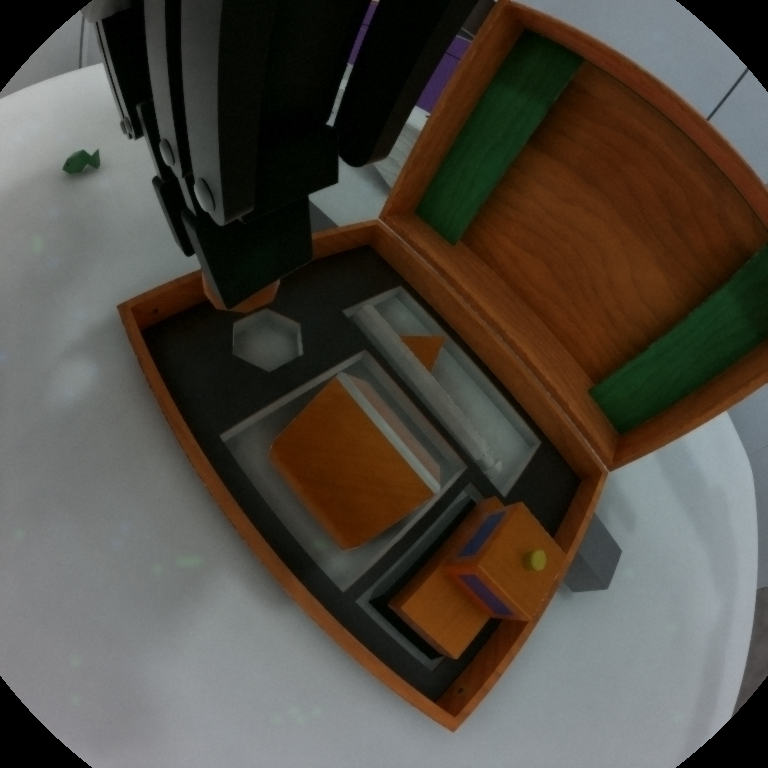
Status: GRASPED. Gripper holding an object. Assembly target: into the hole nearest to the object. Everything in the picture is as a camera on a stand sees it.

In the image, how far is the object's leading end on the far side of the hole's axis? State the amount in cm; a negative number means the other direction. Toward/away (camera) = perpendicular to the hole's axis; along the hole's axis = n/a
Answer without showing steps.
-0.12

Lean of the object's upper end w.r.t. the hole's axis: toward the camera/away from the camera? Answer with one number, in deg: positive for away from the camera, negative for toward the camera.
7

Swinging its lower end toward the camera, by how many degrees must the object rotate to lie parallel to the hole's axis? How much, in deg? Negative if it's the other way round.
-7

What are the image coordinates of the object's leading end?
(242, 289)

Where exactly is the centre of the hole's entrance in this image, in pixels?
(267, 337)

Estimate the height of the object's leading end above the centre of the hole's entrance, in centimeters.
1.79 cm

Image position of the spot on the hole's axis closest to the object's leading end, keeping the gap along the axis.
(274, 287)

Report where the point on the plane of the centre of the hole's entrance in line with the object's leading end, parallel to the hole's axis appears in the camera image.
(240, 339)

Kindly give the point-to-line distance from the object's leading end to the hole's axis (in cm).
0.70 cm
